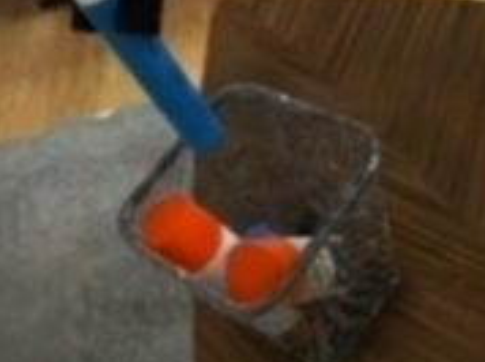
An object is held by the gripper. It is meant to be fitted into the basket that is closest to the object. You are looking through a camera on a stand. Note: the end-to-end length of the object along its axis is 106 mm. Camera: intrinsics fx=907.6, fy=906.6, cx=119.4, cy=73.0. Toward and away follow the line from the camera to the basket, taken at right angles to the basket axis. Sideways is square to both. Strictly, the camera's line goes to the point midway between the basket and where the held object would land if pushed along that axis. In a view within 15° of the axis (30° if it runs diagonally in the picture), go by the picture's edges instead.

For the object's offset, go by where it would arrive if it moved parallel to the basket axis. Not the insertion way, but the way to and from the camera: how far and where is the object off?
17.1 mm too far from the camera
